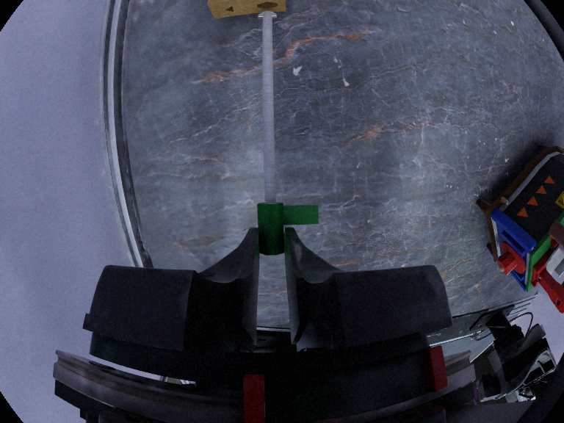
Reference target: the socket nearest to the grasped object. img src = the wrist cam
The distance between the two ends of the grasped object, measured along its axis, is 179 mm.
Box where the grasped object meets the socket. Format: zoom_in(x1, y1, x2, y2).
zoom_in(220, 0, 320, 100)
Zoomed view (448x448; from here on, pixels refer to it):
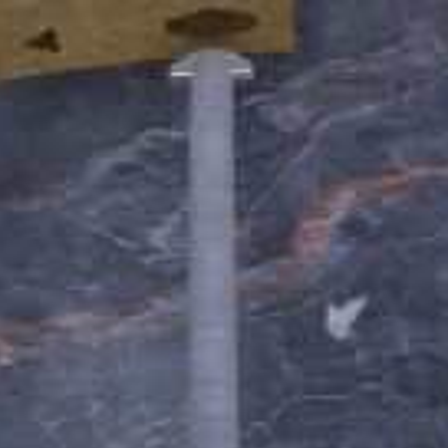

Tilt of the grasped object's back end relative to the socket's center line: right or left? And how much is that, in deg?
Left, 0.7°

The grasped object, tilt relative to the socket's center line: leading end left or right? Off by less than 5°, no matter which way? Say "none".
none
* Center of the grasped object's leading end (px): (211, 52)
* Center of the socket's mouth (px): (211, 23)
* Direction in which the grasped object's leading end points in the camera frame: [-0.03, -0.99, -0.12]
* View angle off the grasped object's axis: 46.9°
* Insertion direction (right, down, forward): [-0.04, -0.99, -0.12]
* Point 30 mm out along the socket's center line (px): (213, 144)
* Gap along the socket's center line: 7.3 mm
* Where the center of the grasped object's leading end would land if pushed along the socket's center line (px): (210, 25)
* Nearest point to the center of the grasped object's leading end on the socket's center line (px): (212, 51)
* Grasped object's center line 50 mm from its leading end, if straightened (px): (216, 279)
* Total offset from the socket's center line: 0.4 mm
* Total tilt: 0.7°
